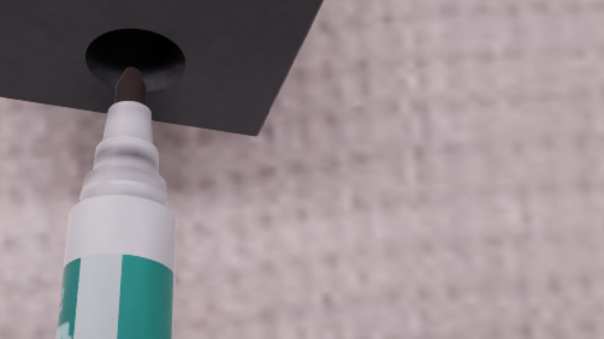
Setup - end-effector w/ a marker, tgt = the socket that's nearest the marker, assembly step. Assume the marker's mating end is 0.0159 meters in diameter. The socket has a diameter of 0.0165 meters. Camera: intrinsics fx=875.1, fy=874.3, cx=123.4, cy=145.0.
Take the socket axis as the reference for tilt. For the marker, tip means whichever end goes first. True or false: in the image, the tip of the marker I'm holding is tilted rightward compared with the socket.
False
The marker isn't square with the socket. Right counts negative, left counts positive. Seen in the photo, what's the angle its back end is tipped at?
-2.1°
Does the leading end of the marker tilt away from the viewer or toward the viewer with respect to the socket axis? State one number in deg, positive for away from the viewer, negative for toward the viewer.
-2.3
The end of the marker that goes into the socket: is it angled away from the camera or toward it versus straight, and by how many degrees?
Toward the camera, 2.3°
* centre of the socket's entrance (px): (135, 61)
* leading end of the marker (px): (132, 69)
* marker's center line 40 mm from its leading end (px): (117, 305)
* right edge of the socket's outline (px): (185, 67)
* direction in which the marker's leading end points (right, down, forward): [0.06, -0.86, 0.51]
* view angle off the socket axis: 51.7°
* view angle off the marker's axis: 54.5°
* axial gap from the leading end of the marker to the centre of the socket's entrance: 2.2 mm
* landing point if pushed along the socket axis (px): (133, 59)
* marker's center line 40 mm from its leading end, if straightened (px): (107, 299)
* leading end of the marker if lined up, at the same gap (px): (134, 72)
